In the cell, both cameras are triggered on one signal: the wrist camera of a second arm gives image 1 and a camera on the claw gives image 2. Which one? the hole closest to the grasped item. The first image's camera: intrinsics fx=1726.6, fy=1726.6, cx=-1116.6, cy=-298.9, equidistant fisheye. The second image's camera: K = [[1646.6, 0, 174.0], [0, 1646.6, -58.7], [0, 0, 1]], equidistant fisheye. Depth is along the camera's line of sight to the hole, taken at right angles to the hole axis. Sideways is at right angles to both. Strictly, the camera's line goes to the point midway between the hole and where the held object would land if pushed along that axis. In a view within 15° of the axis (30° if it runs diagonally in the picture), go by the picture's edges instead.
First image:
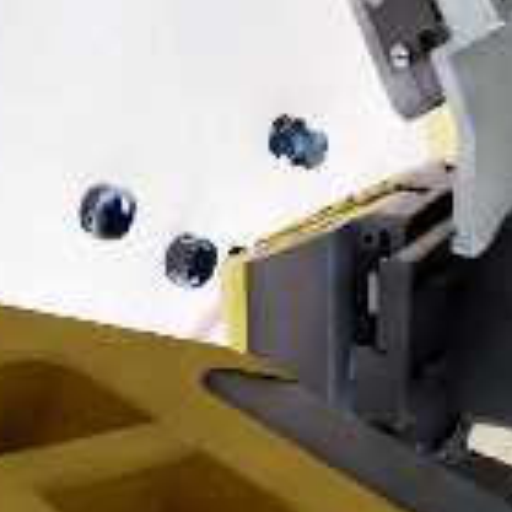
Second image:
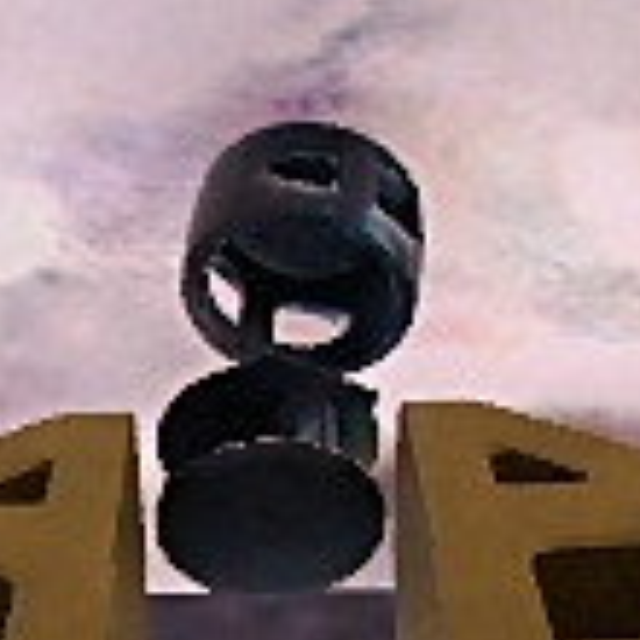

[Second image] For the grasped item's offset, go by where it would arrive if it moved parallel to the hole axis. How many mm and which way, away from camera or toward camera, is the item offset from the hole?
3.3 mm toward the camera.
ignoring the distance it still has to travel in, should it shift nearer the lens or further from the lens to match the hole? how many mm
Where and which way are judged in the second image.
further from the lens, 3.3 mm
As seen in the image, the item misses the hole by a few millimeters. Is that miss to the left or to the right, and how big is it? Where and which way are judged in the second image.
To the left, 0.7 mm
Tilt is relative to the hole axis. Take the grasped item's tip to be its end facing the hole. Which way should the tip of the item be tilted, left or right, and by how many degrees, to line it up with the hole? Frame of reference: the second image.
Right, 8 degrees
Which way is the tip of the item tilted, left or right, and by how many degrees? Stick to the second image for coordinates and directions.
Left, 8 degrees
